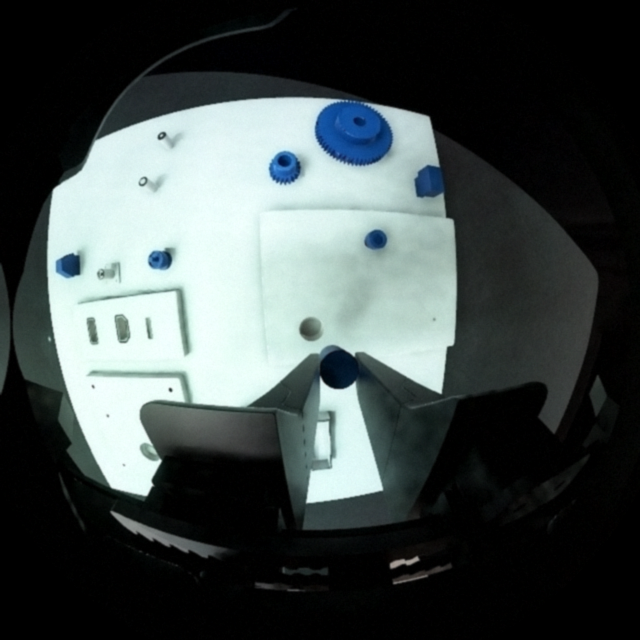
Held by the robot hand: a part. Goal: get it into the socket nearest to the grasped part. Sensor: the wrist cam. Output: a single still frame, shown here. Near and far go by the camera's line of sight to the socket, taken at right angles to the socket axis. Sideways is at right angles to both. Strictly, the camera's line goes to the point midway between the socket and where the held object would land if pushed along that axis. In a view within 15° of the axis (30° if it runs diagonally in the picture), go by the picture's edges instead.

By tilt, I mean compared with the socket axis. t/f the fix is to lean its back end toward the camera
false
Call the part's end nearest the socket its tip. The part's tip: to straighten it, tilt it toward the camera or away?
Toward, by 15°.
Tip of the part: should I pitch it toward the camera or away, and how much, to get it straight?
Toward, 15°
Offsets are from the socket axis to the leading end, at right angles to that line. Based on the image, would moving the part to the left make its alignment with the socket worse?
No
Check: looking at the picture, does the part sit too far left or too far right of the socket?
Too far right
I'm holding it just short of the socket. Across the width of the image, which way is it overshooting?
To the right.
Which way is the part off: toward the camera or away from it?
Away from the camera, 16 mm.
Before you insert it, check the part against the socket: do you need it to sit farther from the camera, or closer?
Closer
